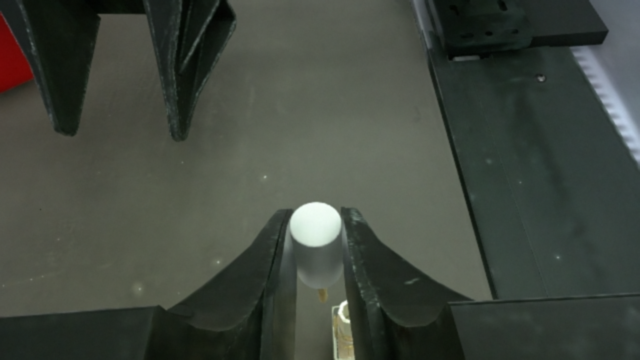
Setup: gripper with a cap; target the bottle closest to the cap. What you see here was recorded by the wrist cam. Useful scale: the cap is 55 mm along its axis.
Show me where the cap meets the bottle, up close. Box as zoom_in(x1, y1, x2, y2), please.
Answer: zoom_in(260, 240, 380, 360)
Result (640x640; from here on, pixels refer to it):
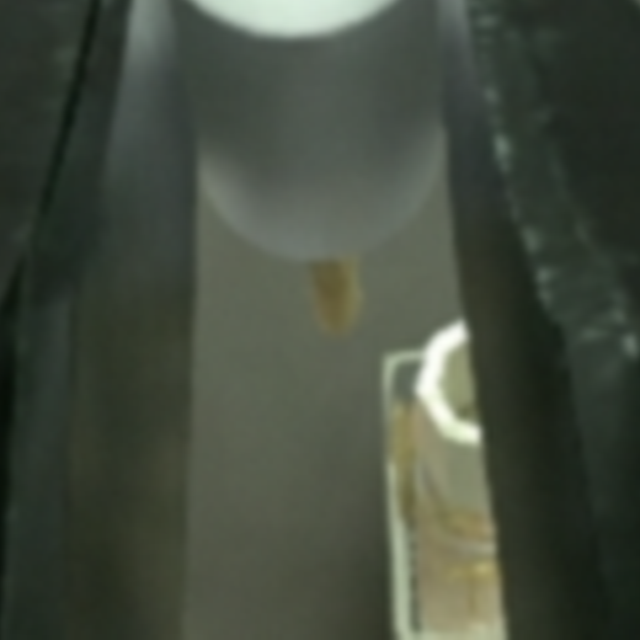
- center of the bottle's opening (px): (486, 381)
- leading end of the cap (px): (338, 319)
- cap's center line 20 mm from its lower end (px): (325, 197)
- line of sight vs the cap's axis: 22°
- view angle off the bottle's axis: 20°
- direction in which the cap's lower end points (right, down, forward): [0.05, 0.60, 0.80]
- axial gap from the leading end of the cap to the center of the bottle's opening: 28.5 mm
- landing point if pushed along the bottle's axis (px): (357, 454)
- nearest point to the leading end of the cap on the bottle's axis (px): (483, 238)
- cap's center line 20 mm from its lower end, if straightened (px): (321, 200)

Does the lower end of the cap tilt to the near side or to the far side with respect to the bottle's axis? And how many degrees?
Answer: near side, 1°

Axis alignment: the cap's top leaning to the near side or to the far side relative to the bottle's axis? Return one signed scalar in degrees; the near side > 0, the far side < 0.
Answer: -1

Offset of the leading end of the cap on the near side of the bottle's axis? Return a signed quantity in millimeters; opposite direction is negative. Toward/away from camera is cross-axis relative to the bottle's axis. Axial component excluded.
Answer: 5.2

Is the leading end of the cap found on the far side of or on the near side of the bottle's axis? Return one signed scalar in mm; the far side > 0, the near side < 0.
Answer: -5.2
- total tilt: 1°
